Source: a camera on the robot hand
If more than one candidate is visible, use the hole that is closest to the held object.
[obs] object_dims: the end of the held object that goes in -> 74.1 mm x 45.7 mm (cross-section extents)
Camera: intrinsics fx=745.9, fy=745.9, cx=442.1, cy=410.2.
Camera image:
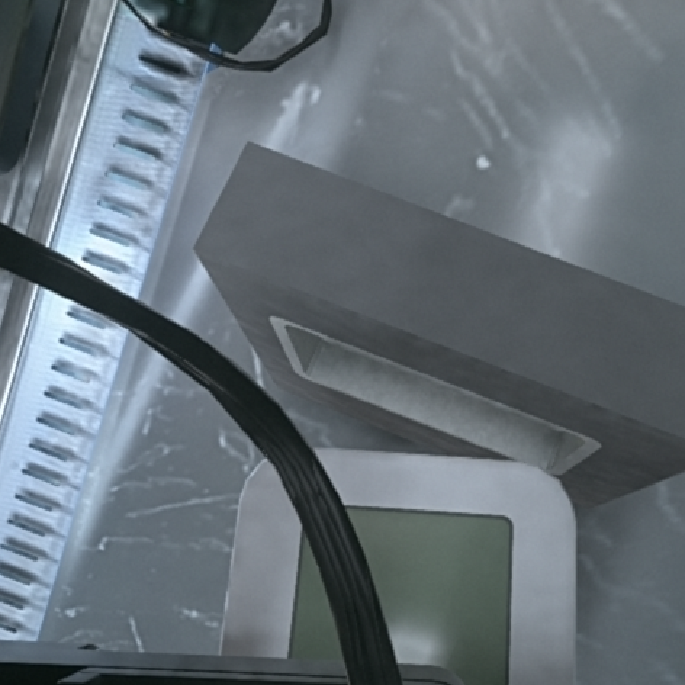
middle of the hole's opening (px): (430, 404)
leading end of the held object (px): (411, 471)
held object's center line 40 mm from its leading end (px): (399, 637)
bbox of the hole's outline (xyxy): [282, 321, 589, 471]
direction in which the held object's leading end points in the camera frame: [0.05, -0.96, 0.29]
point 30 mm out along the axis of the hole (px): (386, 514)
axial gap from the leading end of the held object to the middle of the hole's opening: 0.018 m
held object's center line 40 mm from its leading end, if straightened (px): (349, 626)
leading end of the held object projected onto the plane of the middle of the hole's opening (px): (436, 407)
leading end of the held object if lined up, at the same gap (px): (404, 469)

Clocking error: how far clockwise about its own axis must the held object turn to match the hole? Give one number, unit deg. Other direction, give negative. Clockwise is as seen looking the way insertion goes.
0

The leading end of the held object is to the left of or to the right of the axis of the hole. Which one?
right

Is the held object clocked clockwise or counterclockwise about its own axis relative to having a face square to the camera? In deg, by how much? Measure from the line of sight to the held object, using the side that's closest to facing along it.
clockwise, 1 degree

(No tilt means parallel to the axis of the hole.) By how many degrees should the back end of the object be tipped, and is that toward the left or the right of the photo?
17°, toward the left.

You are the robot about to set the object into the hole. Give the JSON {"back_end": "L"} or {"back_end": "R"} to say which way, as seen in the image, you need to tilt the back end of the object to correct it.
{"back_end": "L"}

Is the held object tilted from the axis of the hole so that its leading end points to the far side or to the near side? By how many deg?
far side, 4 degrees
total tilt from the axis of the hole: 18 degrees
